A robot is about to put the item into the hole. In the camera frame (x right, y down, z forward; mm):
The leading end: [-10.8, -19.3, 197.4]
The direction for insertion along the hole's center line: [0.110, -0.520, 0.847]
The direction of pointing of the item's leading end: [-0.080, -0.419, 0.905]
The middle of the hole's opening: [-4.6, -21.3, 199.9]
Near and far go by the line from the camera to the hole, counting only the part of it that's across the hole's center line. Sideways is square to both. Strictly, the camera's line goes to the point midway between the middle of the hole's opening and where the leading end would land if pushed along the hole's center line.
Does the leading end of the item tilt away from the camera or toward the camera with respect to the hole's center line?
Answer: Away
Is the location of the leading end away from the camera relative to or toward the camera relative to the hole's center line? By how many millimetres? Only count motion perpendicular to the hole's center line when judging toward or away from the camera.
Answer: 2.2 mm away
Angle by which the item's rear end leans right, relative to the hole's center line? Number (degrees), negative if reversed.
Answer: 8
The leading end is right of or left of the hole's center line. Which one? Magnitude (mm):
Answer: 5.4 mm left
